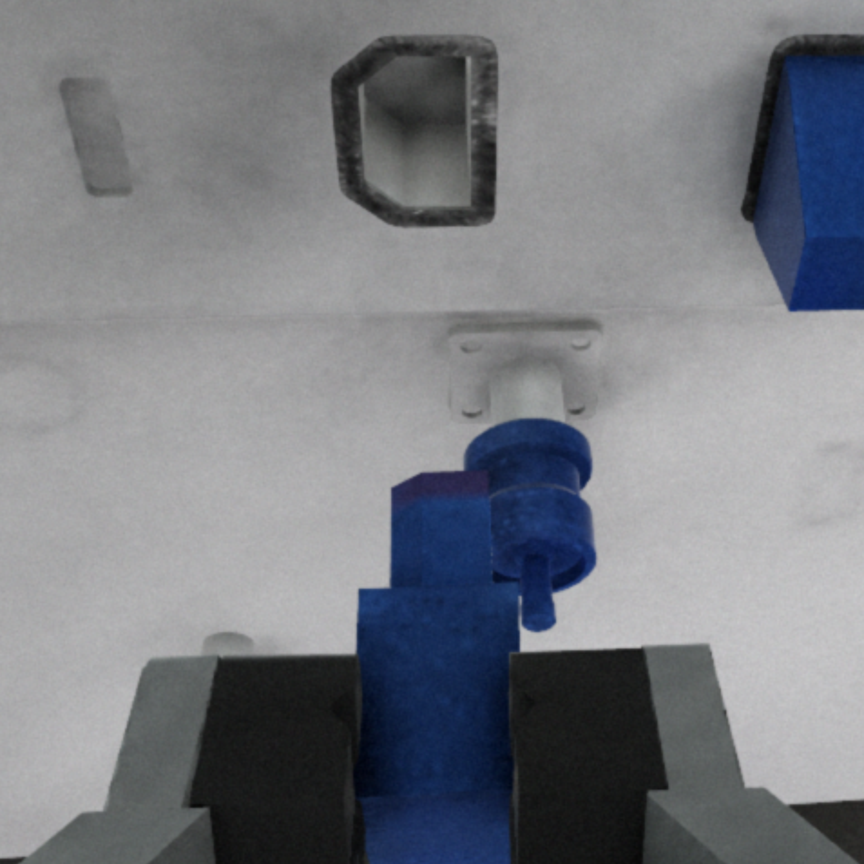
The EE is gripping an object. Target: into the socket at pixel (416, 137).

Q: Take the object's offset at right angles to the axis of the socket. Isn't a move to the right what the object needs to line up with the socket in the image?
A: No
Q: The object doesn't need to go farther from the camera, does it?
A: No, it doesn't.
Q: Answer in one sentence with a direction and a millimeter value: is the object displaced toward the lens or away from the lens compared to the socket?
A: It is displaced 15.5 mm away from the lens.
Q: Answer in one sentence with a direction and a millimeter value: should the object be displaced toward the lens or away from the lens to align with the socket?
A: It should be displaced 15.5 mm toward the lens.
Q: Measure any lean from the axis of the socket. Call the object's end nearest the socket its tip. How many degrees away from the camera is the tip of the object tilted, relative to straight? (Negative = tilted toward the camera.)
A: -5°
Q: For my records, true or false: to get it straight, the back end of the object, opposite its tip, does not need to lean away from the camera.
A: True
